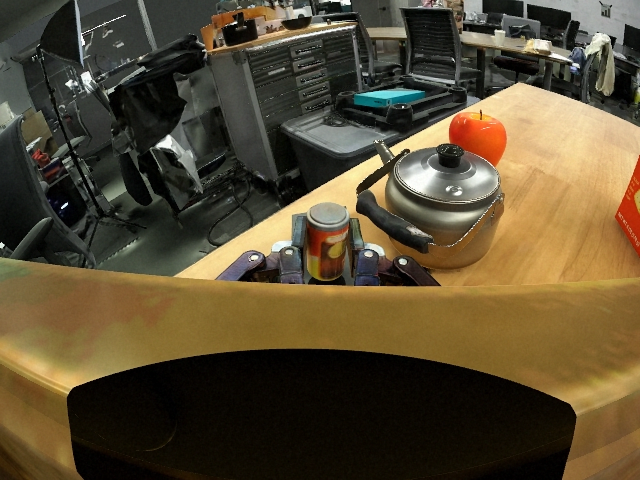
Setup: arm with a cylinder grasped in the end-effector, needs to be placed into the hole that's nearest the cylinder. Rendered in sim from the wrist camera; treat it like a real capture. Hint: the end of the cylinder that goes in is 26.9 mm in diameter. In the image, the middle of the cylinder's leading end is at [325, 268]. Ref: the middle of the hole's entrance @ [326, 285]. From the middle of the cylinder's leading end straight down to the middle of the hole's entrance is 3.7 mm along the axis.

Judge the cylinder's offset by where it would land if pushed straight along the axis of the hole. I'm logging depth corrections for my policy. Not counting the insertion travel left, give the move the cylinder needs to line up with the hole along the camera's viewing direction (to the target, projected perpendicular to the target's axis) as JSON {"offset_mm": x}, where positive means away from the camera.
{"offset_mm": -12.9}
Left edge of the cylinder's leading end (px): [307, 269]
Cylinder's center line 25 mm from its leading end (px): [326, 242]
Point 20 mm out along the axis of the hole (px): [322, 266]
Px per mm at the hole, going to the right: 1.4
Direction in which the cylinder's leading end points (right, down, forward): [-0.02, 0.75, 0.66]
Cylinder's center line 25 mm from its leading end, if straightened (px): [320, 243]
